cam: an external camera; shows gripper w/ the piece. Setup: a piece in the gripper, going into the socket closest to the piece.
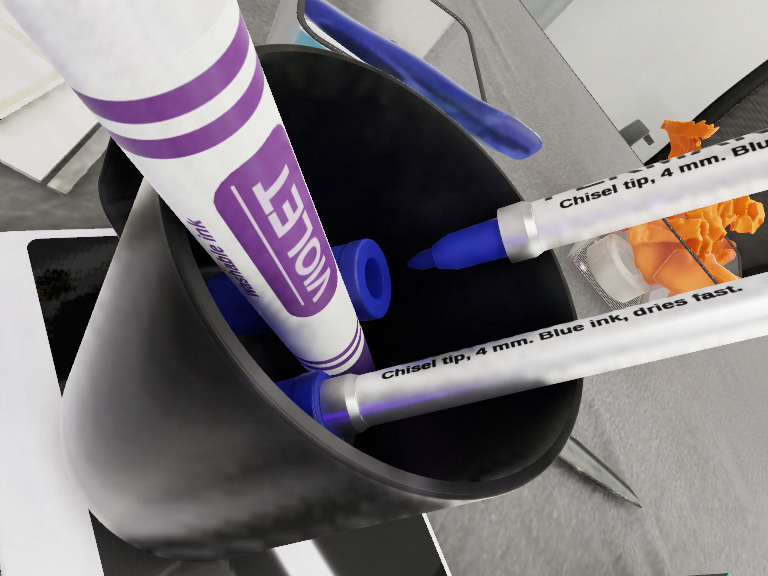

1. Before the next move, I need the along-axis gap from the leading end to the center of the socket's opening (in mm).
8.1
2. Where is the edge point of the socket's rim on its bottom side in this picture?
(378, 298)
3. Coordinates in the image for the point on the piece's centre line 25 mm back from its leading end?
(515, 234)
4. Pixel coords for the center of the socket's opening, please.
(374, 278)
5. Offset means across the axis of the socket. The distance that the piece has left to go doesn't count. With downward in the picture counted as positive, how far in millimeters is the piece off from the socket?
-1.8 mm
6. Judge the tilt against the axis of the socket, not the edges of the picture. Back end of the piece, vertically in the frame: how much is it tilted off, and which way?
6°, up
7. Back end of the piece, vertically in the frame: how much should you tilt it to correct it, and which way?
6°, down
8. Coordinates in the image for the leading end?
(408, 264)
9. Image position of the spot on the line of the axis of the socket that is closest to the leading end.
(406, 273)
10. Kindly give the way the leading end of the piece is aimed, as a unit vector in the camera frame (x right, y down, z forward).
[-0.89, 0.24, 0.39]
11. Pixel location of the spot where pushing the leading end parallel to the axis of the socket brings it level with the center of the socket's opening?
(377, 270)
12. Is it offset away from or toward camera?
Away
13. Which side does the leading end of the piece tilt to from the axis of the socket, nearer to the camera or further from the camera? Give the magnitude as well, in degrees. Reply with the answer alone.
1° nearer
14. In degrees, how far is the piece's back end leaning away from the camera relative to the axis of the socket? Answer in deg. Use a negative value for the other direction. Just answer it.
1
